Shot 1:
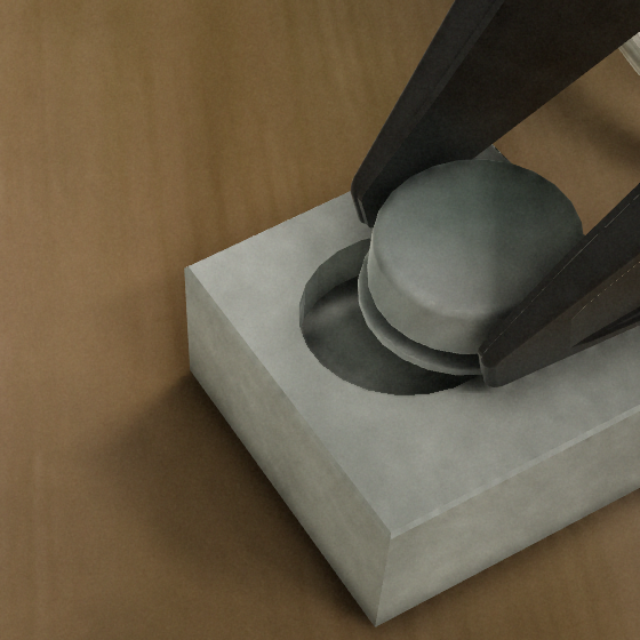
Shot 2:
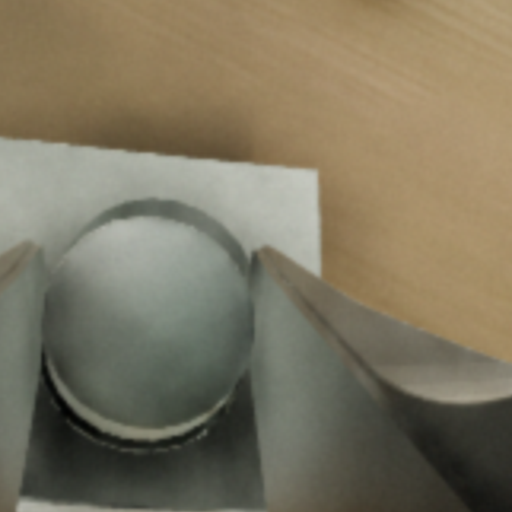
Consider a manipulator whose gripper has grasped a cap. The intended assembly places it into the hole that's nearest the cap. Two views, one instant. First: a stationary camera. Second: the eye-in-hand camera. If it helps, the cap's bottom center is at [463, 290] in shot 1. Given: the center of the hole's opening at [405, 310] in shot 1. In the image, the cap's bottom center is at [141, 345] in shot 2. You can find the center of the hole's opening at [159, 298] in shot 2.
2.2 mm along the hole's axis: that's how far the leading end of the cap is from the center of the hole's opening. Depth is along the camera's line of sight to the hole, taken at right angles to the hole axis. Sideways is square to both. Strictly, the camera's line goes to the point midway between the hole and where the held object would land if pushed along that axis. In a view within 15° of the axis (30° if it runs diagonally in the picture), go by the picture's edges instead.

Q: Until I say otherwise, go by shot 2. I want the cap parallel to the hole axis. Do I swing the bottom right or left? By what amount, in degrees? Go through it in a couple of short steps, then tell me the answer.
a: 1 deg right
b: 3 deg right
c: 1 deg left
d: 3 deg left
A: Bottom at [141, 345]
10 mm back along its center line: [148, 326]
If it were straight, that would be at [153, 328]
The difference has a component of 4.6 px left
At about 7.56 px/mm, that's 4.6 / 7.56 = 0.6 mm
Its back end leans asin(0.6 / 10) = 3° that way, so its bottom points right
Final answer: d
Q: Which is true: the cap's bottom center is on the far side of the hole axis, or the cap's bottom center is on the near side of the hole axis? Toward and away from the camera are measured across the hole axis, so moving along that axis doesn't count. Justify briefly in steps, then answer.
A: Shot 2: bottom at [141, 345], hole at [159, 298]
Shot 1: bottom at [463, 290], hole at [405, 310]
Let g be the gap along the axis, d the offset away from shot 2's camera, and s the offset to the right in shot 2
s ≈ 1.5 mm
In shot 2 it looks -7.1 mm out along the axis: 0.33 g + 0.95 d - 0.01 s = -7.1
In shot 1 it looks 3.9 mm out along the axis: 0.63 g - 0.16 d + 0.76 s = 3.9
Solving: g = 2.3 mm, d = -8.3 mm
Final answer: Near side
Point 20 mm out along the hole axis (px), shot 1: [419, 219]
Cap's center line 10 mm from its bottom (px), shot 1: [474, 249]
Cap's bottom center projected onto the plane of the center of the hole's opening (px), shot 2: [139, 349]
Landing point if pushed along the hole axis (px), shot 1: [461, 300]
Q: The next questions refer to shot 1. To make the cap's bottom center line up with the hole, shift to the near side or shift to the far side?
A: Near side
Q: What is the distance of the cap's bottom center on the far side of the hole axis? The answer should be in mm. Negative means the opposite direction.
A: 3.5
